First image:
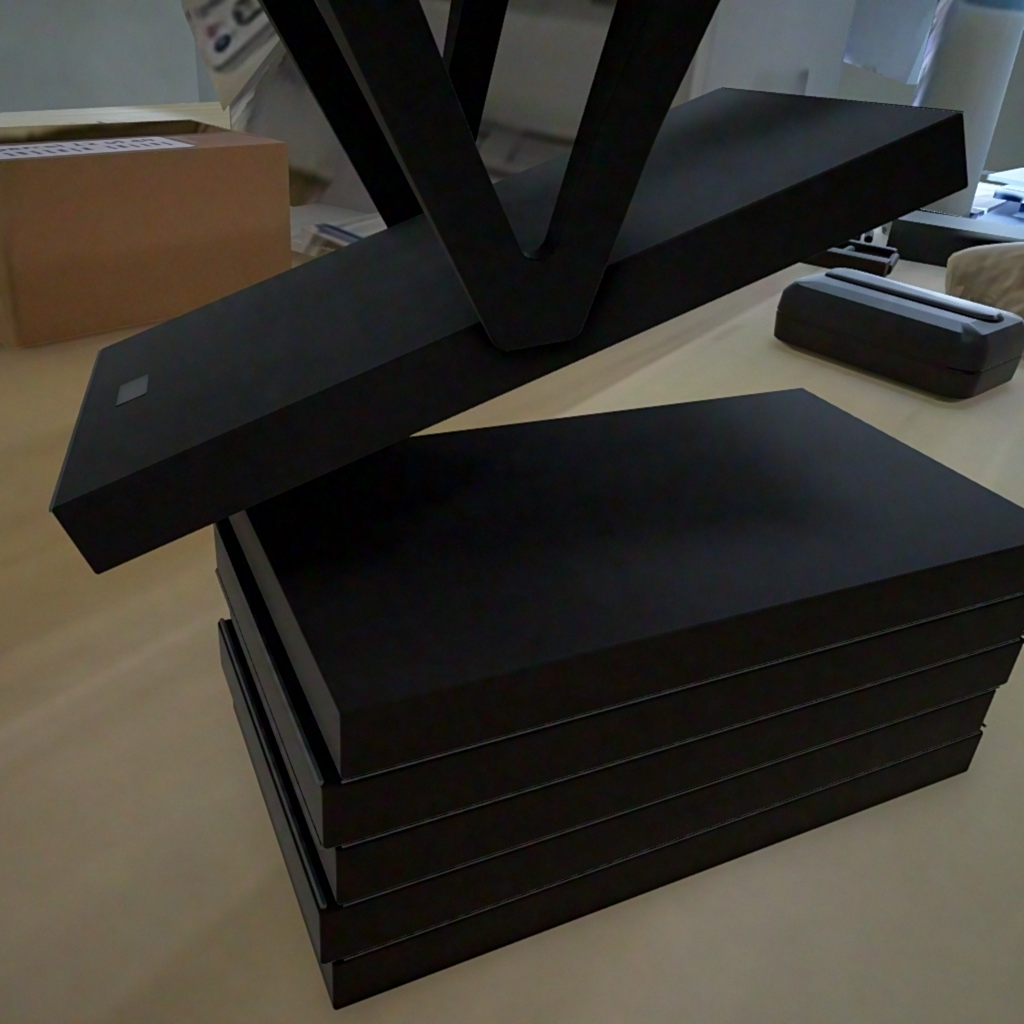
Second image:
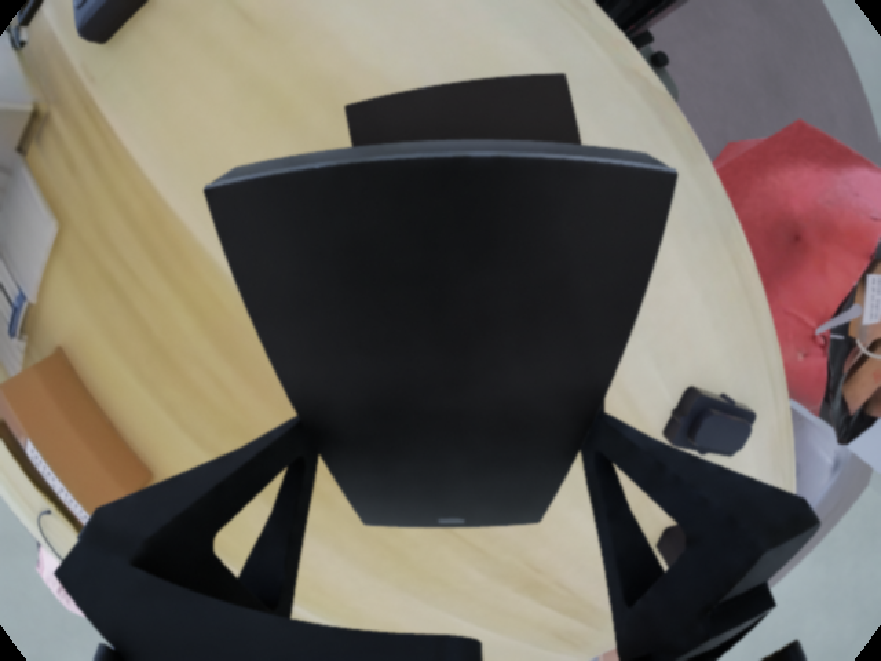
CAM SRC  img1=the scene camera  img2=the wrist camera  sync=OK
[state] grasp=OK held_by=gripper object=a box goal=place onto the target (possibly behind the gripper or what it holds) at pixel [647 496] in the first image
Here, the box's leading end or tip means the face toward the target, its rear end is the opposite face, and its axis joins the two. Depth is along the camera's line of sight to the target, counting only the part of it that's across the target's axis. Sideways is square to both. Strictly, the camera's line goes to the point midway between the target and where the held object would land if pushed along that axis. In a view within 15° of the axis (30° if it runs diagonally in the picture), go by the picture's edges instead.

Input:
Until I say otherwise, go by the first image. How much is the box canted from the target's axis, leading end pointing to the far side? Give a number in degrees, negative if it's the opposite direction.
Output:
6
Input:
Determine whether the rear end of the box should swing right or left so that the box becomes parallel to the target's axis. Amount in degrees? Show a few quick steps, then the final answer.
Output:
Leading end at [486, 309]
10 mm back along its center line: [469, 264]
If it were straight, that would be at [489, 261]
The difference has a component of 18.6 px left
At about 4.88 px/mm, that's 18.6 / 4.88 = 3.8 mm
Its rear end leans asin(3.8 / 10) = 22° that way, so its leading end points right
Final answer: Right, 22°
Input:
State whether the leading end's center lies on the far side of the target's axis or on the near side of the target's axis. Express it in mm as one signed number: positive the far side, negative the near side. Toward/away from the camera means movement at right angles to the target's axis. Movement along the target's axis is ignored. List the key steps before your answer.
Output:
The first image: leading end at [486, 309], target at [647, 496]
The second image: leading end at [448, 409], target at [498, 286]
Let g be the gap along the axis, d the offset away from the first image's camera, and s the offset to the right in the first image
s ≈ -38.8 mm
In the first image it looks 33.2 mm out along the axis: 0.89 g + 0.45 d + 0.05 s = 33.2
In the second image it looks 17.4 mm out along the axis: 0.27 g - 0.88 d - 0.4 s = 17.4
Solving: g = 35.1 mm, d = 8.6 mm
Final answer: 8.6
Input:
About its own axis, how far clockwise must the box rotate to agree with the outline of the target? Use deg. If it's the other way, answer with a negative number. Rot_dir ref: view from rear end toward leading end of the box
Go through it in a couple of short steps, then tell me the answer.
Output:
Across its leading end, its midline runs from [116, 470] to [828, 159]
Matched to the target, that would run from [116, 494] to [793, 155]
So it's rolled about 9° clockwise
Final answer: -9
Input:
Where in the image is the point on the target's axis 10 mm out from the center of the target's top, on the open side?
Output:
[654, 454]
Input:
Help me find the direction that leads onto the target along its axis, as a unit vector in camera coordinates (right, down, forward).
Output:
[-0.08, 0.87, 0.48]
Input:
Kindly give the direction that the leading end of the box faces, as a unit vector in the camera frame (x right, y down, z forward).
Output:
[0.32, 0.80, 0.51]
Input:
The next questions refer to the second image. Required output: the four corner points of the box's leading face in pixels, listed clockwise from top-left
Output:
[234, 166], [647, 152], [537, 499], [366, 501]
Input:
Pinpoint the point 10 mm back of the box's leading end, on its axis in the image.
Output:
[448, 434]
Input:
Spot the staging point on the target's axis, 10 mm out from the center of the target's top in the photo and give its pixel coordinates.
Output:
[503, 291]
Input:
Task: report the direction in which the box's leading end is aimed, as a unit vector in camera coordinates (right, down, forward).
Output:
[0.01, -0.66, 0.76]
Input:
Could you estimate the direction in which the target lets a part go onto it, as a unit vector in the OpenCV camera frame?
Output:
[-0.03, -0.31, 0.95]
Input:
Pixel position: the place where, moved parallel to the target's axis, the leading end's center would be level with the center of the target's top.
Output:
[443, 366]
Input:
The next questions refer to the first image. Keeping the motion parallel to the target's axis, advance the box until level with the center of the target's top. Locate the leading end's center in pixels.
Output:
[476, 459]
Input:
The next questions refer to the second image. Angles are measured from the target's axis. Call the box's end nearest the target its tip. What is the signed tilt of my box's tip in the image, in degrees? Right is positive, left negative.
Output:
10°
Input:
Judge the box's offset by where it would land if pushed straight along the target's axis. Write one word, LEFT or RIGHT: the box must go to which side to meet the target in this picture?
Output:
RIGHT
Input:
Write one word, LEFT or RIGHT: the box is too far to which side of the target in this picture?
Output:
LEFT
